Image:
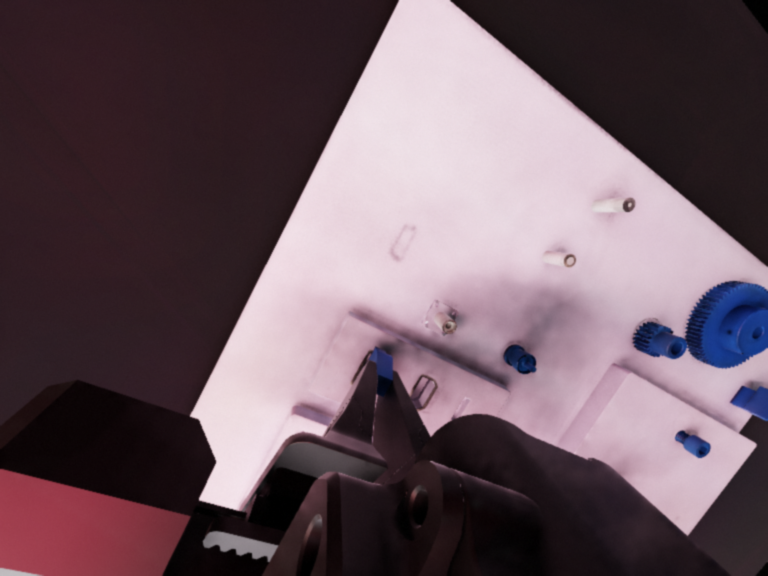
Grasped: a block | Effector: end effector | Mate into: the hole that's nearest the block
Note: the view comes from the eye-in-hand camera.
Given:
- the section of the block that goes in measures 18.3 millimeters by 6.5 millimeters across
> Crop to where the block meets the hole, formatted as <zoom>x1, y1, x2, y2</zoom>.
<zoom>300, 310, 400, 410</zoom>
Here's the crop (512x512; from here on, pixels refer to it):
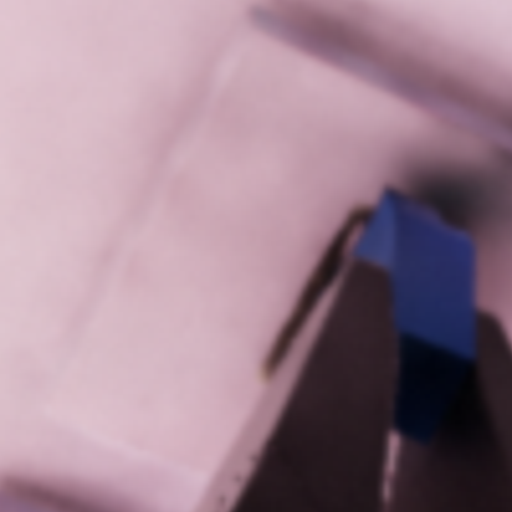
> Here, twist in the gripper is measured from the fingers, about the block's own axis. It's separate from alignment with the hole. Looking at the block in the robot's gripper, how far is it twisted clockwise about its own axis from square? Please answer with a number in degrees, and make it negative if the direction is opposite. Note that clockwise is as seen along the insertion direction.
0
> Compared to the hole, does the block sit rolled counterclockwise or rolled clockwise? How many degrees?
1 degree counterclockwise
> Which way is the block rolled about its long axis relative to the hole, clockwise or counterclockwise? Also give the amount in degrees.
1 degree counterclockwise
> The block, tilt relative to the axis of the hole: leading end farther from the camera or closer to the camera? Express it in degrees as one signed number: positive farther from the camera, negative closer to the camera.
1
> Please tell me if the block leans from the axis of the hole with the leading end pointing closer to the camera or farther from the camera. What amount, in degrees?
1 degree farther
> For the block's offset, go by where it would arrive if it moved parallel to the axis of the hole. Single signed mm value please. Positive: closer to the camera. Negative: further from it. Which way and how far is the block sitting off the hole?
4.4
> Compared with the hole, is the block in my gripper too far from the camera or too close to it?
It's too close to the camera.
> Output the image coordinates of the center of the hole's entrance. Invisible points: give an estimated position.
(351, 309)
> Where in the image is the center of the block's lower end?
(373, 268)
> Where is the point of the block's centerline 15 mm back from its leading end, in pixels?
(393, 331)
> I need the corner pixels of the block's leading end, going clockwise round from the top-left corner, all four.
(385, 186), (437, 208), (361, 348), (310, 328)
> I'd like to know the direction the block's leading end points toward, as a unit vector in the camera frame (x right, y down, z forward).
[-0.17, -0.20, 0.96]
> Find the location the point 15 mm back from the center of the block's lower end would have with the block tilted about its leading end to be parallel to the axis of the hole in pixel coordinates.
(393, 333)
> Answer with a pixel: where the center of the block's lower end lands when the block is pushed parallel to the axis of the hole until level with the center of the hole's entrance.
(372, 265)
